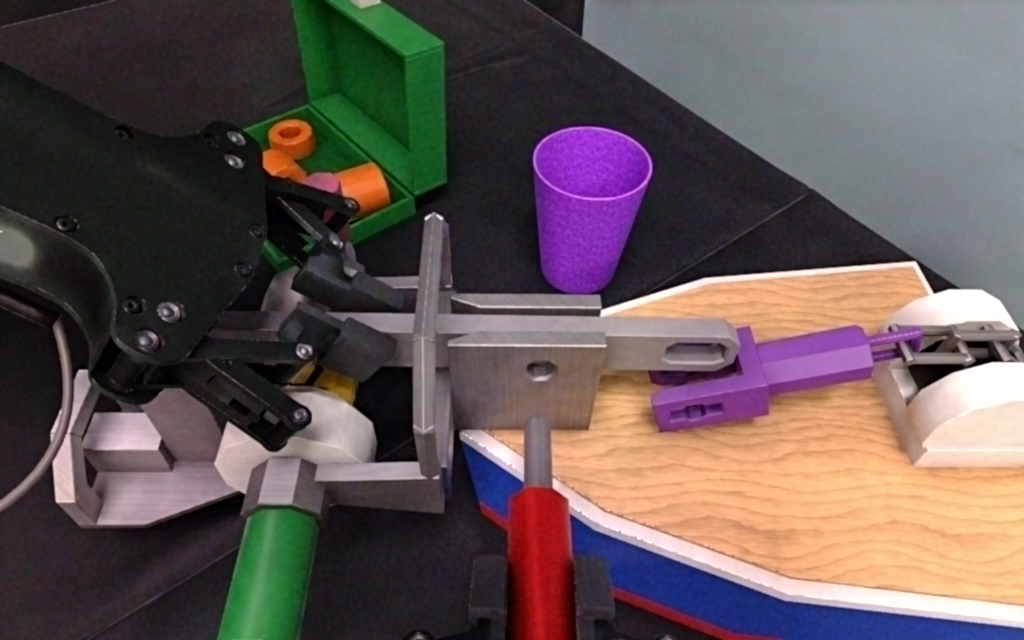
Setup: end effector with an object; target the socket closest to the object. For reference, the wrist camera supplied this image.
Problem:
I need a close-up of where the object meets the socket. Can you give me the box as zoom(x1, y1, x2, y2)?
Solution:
zoom(420, 290, 620, 490)
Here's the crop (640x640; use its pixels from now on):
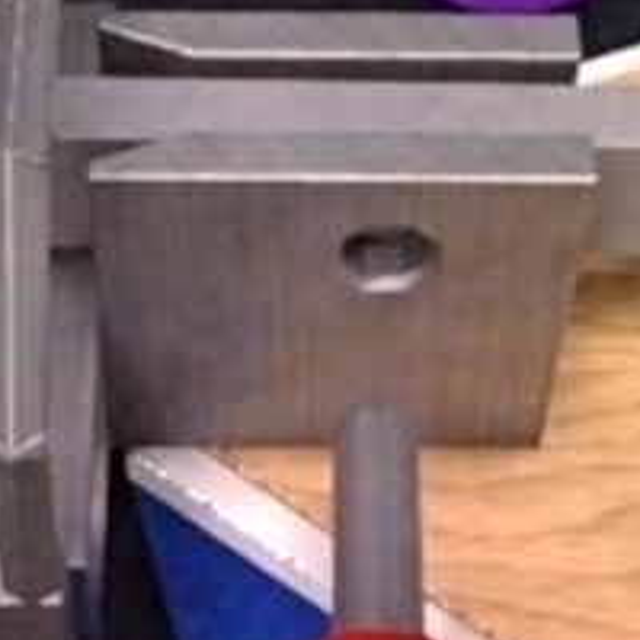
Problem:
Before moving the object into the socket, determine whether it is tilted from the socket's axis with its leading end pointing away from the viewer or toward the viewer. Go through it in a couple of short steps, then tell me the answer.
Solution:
Leading end at (374, 402)
20 mm back along its center line: (377, 564)
If it were straight, that would be at (381, 590)
The difference has a component of 21.4 px toward the viewer
At about 5.19 px/mm, that's 21.4 / 5.19 = 4.1 mm
Its back end leans asin(4.1 / 20) = 12° that way, so its leading end points away from the viewer
Answer: Away
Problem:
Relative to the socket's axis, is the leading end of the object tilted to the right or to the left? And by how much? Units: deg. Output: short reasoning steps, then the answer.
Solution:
Leading end at (374, 402)
20 mm back along its center line: (377, 564)
If it were straight, that would be at (381, 590)
The difference has a component of 2.7 px to the left
At about 11.02 px/mm, that's 2.7 / 11.02 = 0.2 mm
Its back end leans asin(0.2 / 20) = 1° that way, so its leading end points to the right
Answer: 1° right
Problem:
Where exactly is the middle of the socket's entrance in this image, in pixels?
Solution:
(387, 257)
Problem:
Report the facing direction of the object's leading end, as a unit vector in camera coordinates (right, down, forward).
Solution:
[0.02, -0.62, 0.78]
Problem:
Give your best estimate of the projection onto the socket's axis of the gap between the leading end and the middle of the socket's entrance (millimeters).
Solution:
17.4
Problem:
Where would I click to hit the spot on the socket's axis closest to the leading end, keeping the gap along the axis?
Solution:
(393, 403)
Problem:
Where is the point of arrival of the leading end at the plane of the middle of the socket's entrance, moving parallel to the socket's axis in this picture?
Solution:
(369, 257)
